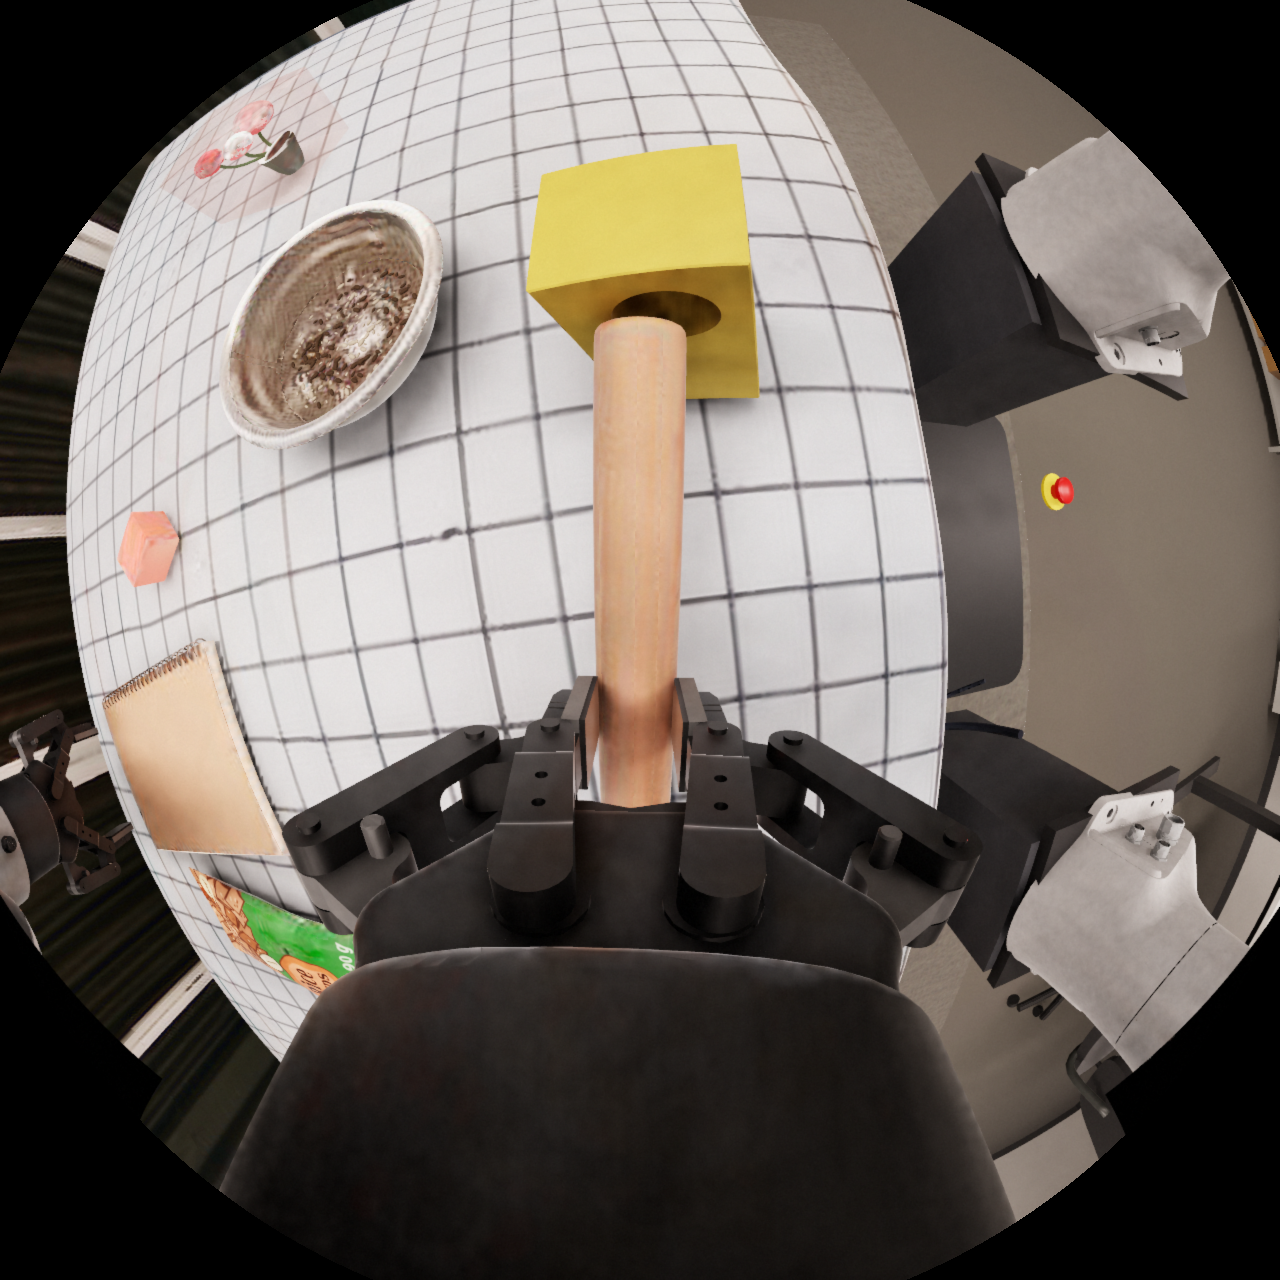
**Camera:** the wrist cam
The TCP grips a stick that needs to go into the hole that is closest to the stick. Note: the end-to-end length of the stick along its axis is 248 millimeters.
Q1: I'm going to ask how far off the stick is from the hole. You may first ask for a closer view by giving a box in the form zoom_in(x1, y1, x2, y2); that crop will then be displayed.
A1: zoom_in(420, 150, 900, 630)
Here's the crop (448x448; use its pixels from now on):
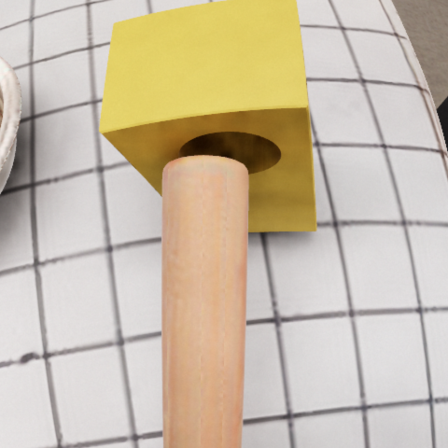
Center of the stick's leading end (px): (205, 163)
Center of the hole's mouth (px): (229, 155)
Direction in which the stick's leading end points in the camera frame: [0.01, -0.93, -0.36]
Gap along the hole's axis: 4 mm
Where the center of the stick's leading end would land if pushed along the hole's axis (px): (205, 154)
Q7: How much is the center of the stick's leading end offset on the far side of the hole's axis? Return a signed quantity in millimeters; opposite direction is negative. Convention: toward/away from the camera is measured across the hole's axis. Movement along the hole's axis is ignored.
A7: -1
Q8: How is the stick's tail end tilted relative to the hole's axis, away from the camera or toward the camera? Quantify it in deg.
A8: Away, 11.8°
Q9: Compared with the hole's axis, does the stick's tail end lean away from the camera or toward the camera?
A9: Away
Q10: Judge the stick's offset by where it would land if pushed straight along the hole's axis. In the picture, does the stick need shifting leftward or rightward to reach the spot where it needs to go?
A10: It needs shifting rightward.
